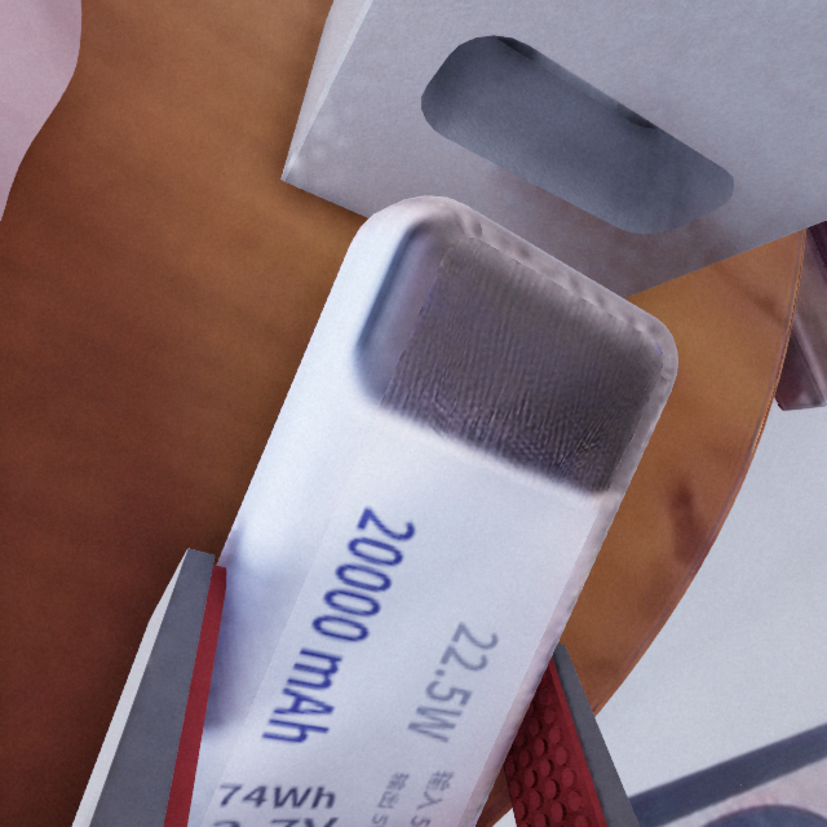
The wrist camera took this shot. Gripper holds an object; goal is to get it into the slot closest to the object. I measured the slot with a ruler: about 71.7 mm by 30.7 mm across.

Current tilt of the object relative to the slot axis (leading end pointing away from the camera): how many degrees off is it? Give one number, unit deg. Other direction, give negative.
-13
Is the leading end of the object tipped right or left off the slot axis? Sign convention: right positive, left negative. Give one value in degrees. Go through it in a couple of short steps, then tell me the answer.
Leading end at (542, 263)
50 mm back along its center line: (442, 493)
If it were straight, that would be at (500, 514)
The difference has a component of 64.4 px left
At about 5.26 px/mm, that's 64.4 / 5.26 = 12.2 mm
Its tail end leans asin(12.2 / 50) = 14° that way, so its leading end points right
So: +14
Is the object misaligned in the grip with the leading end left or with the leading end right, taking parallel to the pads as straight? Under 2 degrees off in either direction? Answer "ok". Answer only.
ok
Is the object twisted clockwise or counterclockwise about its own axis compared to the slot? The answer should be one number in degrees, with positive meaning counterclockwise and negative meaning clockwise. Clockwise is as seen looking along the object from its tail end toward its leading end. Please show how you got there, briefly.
Across its leading end, its midline runs from (419, 192) to (643, 322)
Matched to the slot, that would run from (418, 192) to (645, 323)
So it's rolled about 1° clockwise
So: -1
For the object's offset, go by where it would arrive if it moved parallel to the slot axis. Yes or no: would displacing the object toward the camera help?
No
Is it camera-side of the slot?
Yes.
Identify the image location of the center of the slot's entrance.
(581, 153)
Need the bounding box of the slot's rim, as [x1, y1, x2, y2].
[422, 38, 733, 233]
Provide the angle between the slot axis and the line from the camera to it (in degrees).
52
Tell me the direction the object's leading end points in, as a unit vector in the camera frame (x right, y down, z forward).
[0.39, -0.92, -0.05]
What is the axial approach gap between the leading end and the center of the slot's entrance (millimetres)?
29.8
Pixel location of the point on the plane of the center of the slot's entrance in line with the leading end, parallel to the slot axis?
(564, 135)
